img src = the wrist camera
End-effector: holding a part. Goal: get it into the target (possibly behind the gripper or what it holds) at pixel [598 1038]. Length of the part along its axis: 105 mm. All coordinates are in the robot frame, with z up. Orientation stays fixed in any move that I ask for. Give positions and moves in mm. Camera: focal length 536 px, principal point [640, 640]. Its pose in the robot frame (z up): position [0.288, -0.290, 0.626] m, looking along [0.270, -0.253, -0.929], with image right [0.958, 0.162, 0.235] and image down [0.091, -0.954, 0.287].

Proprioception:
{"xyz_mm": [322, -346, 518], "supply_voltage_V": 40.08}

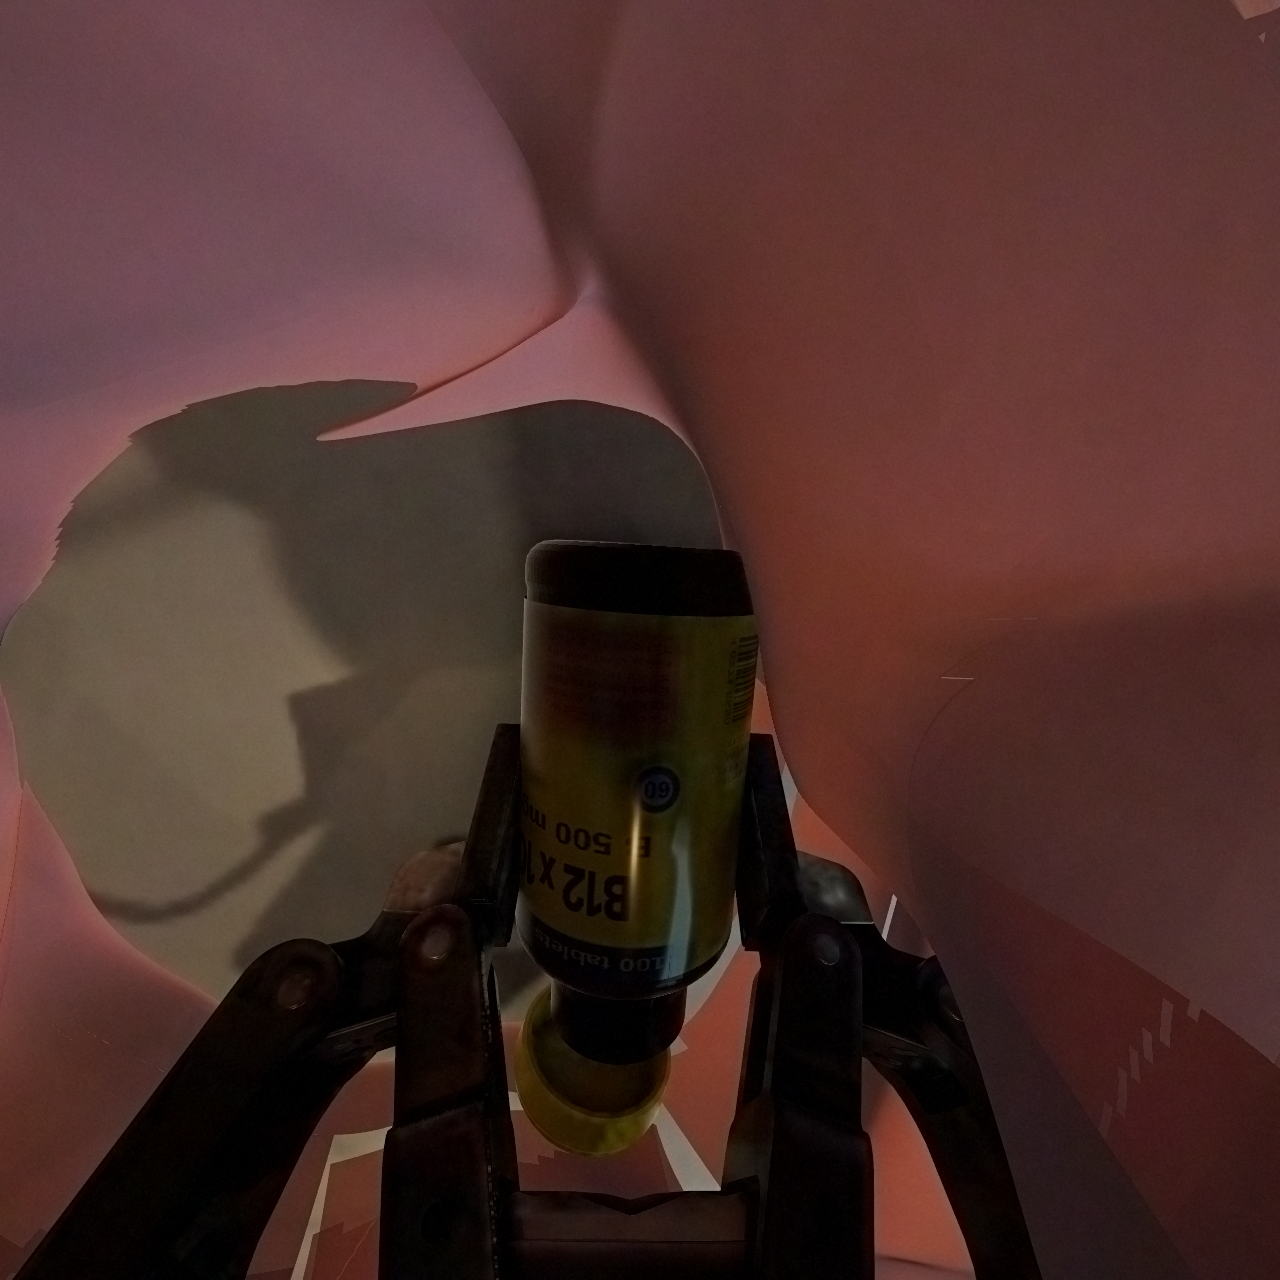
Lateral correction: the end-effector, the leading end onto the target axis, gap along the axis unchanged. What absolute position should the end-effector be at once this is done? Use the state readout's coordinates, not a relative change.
[325, -346, 508]
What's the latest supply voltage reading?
40.08 V
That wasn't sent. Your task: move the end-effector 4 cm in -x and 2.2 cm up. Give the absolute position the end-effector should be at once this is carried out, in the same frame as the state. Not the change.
[282, -346, 540]
